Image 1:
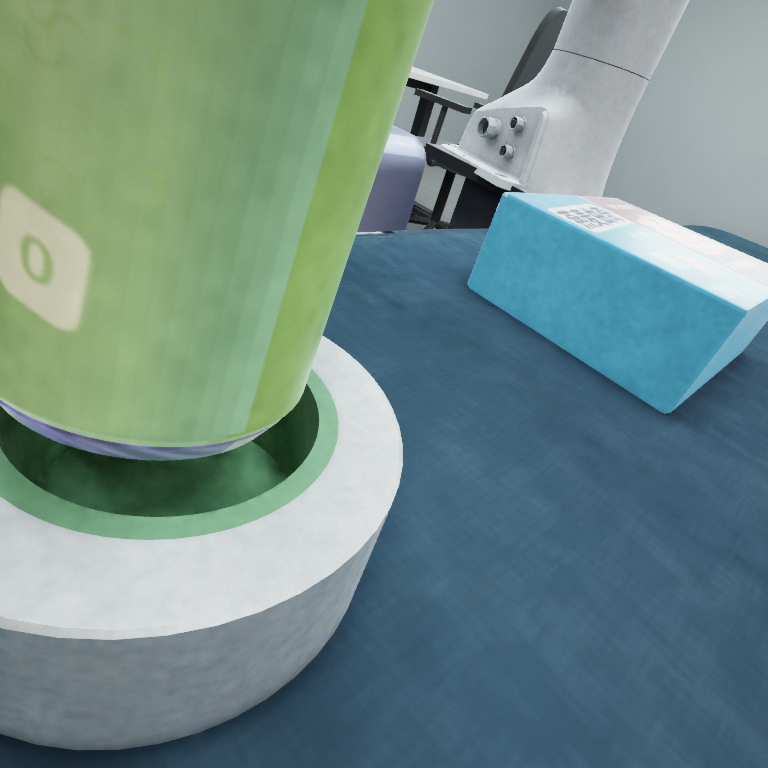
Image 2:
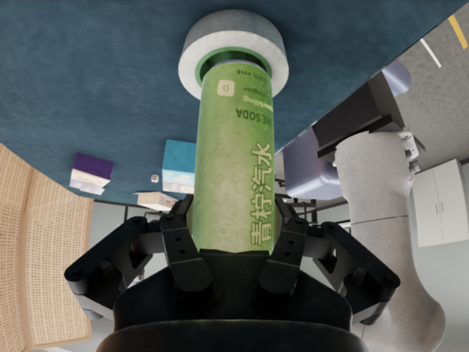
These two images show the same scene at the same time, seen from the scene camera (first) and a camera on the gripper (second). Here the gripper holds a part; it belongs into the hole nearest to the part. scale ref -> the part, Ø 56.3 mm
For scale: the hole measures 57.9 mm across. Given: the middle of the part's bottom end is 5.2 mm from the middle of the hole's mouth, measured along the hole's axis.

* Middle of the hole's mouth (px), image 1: (176, 400)
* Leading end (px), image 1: (150, 378)
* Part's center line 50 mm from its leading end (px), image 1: (200, 94)
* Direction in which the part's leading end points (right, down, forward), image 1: [-0.35, 0.84, 0.42]
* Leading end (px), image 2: (237, 77)
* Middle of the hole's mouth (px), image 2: (233, 76)
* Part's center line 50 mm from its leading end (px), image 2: (235, 132)
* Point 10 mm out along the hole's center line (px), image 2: (233, 84)
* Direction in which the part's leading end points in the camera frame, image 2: [0.02, -0.99, 0.16]
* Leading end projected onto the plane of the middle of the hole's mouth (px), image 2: (237, 73)
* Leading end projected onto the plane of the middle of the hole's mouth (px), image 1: (149, 399)

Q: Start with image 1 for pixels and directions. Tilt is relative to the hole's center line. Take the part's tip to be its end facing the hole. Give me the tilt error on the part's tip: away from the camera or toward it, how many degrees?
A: Toward the camera, 6°

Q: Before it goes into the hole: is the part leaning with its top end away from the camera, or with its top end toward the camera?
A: away

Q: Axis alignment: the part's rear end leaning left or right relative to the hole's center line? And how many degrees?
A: Right, 7°

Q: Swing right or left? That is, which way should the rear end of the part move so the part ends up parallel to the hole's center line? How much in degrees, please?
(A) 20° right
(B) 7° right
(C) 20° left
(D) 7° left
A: D

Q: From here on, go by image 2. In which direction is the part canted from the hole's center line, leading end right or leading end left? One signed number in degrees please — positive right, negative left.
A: 0

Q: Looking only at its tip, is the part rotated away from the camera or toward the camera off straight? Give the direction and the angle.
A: Toward the camera, 9°

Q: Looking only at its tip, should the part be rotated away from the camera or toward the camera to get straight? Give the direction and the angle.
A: Away from the camera, 9°
